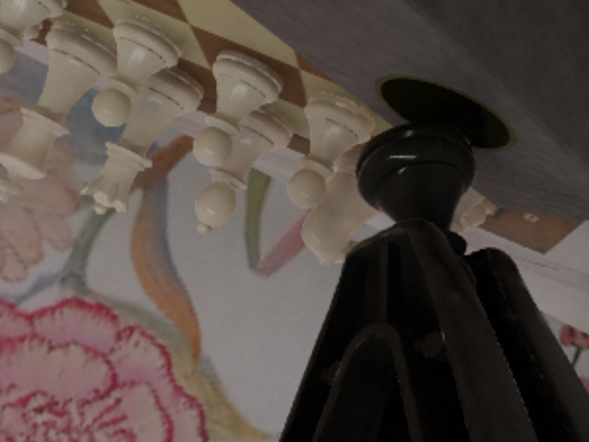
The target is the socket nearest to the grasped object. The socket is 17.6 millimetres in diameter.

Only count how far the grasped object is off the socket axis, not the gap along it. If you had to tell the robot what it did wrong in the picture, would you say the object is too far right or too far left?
I'd say it's too far left.
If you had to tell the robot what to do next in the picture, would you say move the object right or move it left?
I'd say move it right.
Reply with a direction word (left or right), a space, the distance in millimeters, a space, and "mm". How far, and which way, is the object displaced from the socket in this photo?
left 1.6 mm
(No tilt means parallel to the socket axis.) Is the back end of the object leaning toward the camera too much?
Yes
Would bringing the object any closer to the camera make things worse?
No
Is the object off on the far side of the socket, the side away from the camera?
Yes
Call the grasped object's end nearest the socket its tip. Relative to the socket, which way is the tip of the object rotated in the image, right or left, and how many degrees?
Left, 29 degrees
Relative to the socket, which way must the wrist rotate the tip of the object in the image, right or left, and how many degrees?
Right, 29 degrees
